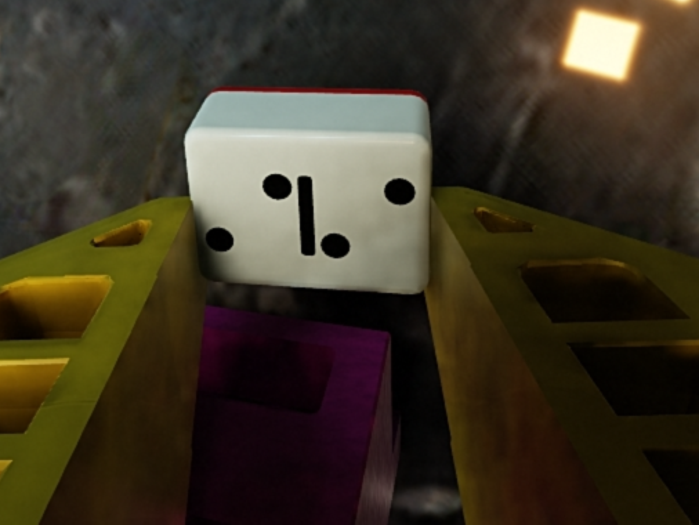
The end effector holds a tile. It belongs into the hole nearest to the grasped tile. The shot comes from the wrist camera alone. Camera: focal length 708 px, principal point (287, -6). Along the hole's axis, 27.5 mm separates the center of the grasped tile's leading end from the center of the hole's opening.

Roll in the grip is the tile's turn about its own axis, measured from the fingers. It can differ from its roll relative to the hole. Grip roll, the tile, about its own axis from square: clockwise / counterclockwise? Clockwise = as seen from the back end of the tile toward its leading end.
Clockwise

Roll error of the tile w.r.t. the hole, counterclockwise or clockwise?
Counterclockwise

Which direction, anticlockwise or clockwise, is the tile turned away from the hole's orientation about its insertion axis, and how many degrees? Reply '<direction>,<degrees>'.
anticlockwise,6

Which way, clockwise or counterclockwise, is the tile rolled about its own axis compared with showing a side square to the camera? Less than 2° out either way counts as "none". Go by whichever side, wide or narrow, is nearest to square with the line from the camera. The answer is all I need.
Clockwise

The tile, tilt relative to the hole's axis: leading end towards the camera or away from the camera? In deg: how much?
5° away

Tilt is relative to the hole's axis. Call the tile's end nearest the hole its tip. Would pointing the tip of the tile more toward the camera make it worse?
No

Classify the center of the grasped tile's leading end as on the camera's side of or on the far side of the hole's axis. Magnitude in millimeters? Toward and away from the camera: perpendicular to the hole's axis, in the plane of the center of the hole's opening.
14 mm to the camera's side

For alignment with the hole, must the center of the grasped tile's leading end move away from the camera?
Yes

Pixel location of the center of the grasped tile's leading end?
(316, 257)

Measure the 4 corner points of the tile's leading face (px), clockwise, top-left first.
(222, 221), (425, 231), (429, 300), (197, 285)

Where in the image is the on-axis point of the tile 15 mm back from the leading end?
(311, 156)

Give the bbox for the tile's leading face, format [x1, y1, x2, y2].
[197, 221, 429, 300]

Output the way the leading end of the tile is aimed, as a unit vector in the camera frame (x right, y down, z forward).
[0.05, 0.95, 0.30]

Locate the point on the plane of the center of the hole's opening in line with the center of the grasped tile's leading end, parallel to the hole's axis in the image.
(323, 431)
